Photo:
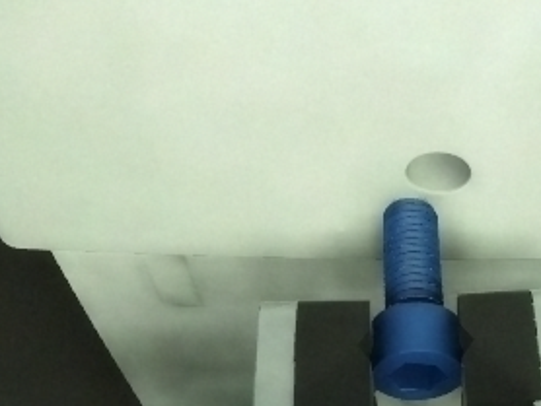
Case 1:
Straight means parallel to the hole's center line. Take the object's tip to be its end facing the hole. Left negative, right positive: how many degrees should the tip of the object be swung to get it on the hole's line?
4°
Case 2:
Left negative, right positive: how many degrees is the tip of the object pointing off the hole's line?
-4°
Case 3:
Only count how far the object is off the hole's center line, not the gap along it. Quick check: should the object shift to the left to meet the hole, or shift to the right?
It should shift to the right.
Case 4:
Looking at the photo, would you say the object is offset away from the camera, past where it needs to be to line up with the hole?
Yes
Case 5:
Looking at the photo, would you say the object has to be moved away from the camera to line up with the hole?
No
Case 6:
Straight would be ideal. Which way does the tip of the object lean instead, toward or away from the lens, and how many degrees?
Away from the lens, 5°
